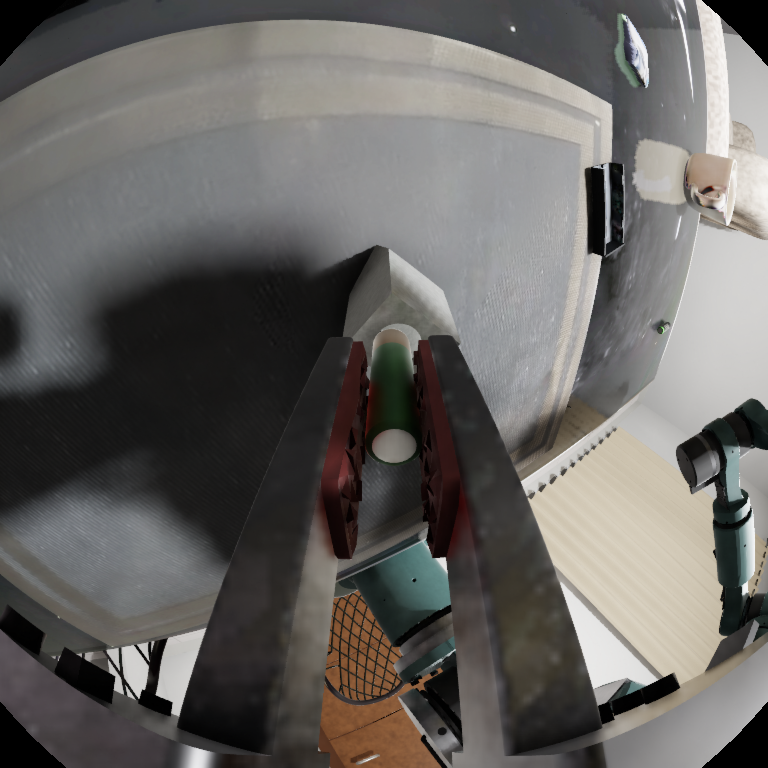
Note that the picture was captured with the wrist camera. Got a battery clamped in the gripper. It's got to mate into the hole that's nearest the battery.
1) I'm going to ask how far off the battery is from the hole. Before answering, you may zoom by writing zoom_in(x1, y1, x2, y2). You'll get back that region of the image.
zoom_in(300, 240, 540, 480)
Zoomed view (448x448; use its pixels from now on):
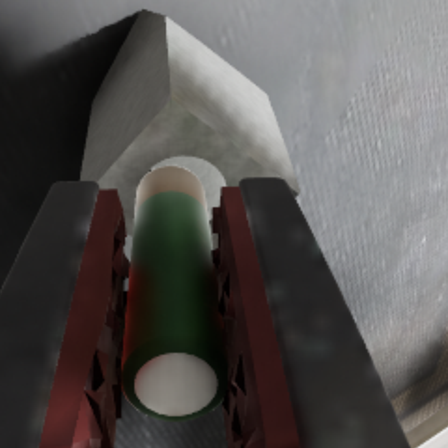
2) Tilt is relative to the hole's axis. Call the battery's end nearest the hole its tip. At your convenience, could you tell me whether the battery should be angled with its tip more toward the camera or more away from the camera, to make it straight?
Toward
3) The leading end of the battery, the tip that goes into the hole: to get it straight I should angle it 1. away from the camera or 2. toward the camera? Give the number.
2
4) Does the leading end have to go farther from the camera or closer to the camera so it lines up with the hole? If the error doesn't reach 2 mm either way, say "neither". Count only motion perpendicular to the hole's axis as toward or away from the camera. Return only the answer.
farther
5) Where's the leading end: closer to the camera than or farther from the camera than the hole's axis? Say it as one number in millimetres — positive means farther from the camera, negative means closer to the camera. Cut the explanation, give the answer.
-4
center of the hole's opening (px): [183, 193]
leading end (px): [170, 193]
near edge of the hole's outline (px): [180, 156]
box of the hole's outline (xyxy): [139, 156, 226, 228]
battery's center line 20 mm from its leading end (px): [172, 257]
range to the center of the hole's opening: 10.4 cm
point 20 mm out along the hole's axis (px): [189, 275]
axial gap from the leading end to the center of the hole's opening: 5 mm
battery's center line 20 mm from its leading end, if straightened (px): [174, 281]
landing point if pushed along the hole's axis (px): [169, 174]
